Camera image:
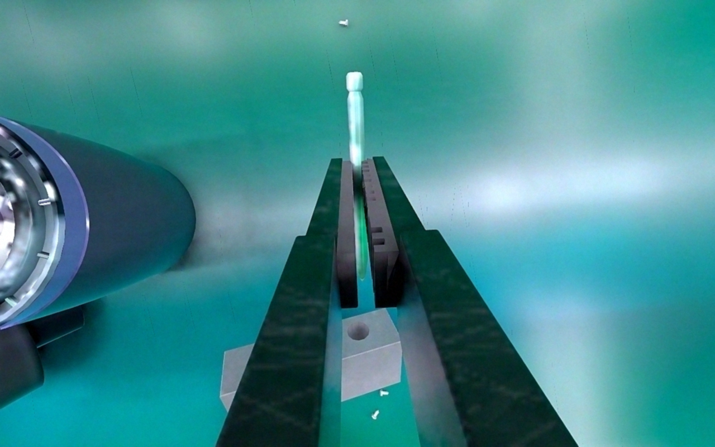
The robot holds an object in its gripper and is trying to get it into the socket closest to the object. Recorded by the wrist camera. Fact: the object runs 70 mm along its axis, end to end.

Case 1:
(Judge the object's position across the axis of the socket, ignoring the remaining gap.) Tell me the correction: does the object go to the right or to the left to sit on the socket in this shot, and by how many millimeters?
To the left, 2.7 millimeters

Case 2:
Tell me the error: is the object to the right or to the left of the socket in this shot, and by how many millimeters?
To the right, 2.7 millimeters

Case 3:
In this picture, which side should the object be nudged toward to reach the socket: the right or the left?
It should be nudged toward the left.

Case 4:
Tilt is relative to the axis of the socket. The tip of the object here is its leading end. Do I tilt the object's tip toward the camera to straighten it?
No.
